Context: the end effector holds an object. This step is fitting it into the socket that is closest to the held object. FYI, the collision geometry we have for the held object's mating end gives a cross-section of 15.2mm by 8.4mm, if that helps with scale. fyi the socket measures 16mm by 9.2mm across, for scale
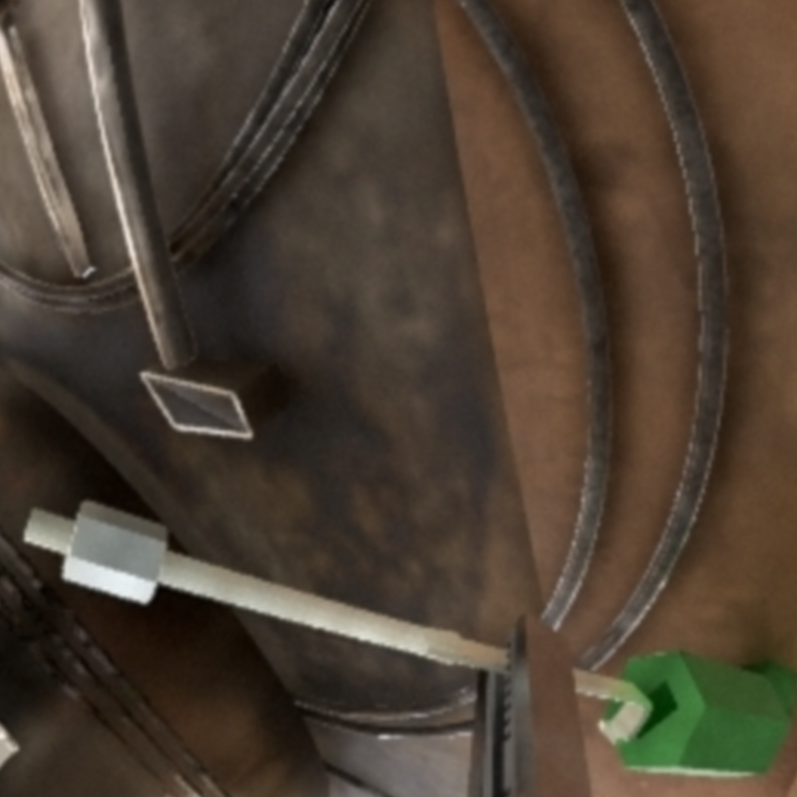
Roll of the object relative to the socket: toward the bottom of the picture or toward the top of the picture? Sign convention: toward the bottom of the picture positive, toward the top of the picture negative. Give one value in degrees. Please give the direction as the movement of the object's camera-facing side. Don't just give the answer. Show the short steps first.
Across its leading end, its midline runs from (623, 733) to (647, 698)
Matched to the socket, that would run from (620, 728) to (650, 703)
So it's rolled about 20° toward the top of the picture
=> -20
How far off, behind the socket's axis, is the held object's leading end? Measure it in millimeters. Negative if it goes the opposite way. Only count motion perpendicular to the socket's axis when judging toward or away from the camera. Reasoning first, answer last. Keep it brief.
Leading end at (635, 716), socket at (651, 710)
Gap along the axis ≈ 2.3 mm
Pushed straight in, it lands at (641, 717)
Its miss has a component of 9.3 px away from the viewer
Scale that way ≈ 2.78 px/mm
Offset = 9.3 / 2.78 = 3.3 mm
=> +3.3
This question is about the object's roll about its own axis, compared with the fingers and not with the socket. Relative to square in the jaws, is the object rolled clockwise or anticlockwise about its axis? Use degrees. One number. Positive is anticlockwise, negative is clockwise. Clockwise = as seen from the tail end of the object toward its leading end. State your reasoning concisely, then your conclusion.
Across its leading end, its midline runs from (623, 733) to (647, 698)
Square in the fingers, that would run from (621, 729) to (650, 702)
So it's rolled about 16° anticlockwise
=> +16
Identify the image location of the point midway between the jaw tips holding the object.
(523, 652)
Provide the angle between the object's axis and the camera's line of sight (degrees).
42°
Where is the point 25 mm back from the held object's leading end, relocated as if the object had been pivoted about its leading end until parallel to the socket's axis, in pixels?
(568, 703)
